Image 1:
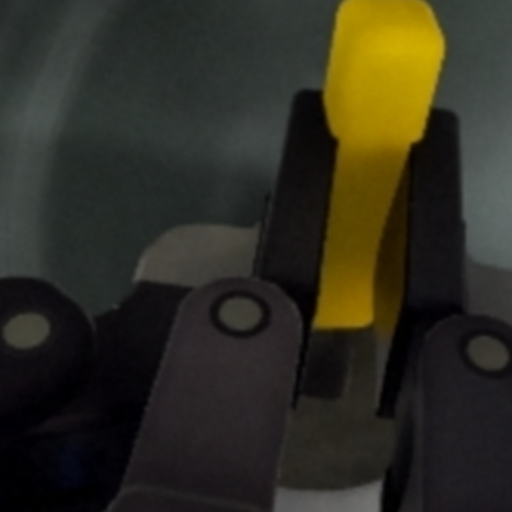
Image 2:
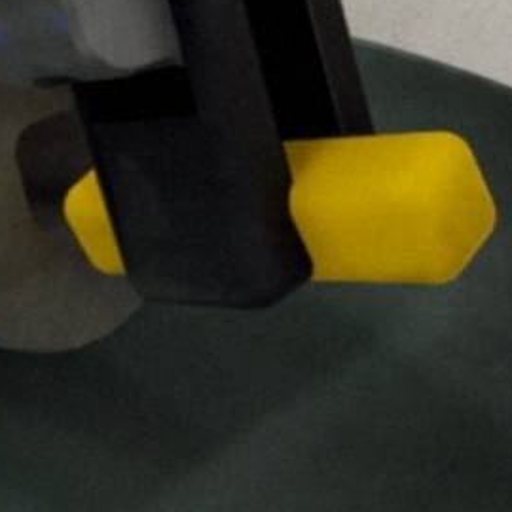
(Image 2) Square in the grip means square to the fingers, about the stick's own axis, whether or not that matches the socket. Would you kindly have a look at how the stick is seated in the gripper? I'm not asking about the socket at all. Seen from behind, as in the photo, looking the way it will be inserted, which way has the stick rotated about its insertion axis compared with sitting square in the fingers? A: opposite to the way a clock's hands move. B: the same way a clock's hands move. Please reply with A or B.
A
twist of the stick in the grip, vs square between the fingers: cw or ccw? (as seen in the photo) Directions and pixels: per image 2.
ccw
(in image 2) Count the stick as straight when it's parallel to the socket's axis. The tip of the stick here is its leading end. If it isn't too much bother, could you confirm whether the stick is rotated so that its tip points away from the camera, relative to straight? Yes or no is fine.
Yes
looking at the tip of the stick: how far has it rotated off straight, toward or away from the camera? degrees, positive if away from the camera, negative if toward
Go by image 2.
+1.9°
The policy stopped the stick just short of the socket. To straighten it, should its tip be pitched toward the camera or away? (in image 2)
Its tip should be pitched toward the camera.
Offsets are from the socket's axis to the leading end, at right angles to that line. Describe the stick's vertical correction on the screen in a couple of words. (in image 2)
Move it up
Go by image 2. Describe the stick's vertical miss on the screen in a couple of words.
Too far down
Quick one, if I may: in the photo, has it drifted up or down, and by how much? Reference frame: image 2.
Down, 5.1 mm
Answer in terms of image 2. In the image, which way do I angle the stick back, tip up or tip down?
Tip up
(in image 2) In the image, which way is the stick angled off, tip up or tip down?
Tip down
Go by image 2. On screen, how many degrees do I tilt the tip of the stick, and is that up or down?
4.1°, up
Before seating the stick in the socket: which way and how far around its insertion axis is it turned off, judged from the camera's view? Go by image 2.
counterclockwise 14.5°
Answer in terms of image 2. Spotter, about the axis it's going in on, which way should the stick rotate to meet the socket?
Clockwise
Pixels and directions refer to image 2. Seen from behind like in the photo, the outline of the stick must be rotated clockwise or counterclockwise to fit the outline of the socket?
clockwise
